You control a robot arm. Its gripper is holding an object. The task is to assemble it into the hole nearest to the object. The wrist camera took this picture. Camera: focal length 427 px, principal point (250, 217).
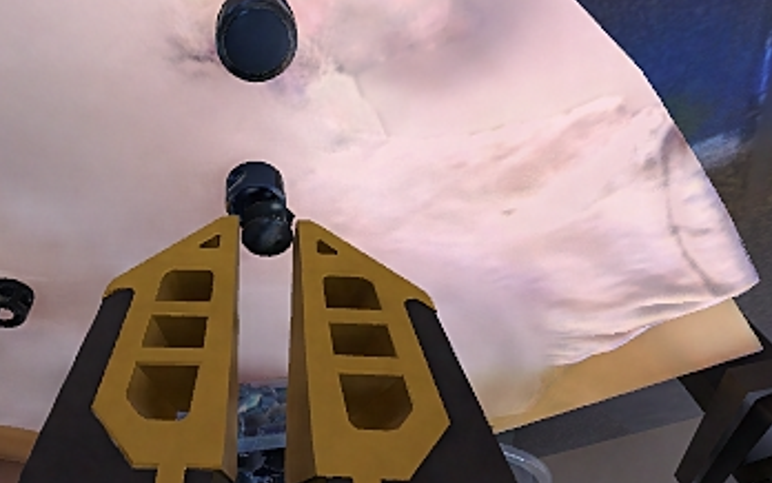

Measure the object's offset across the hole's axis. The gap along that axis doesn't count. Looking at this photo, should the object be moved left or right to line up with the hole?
It should be moved left.
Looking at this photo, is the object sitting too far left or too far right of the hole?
It's sitting too far right.
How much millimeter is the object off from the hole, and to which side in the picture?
2.8 mm to the right
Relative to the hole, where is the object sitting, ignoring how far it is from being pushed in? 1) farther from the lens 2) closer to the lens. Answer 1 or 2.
1
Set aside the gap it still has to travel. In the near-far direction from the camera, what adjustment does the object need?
Move it nearer the camera.
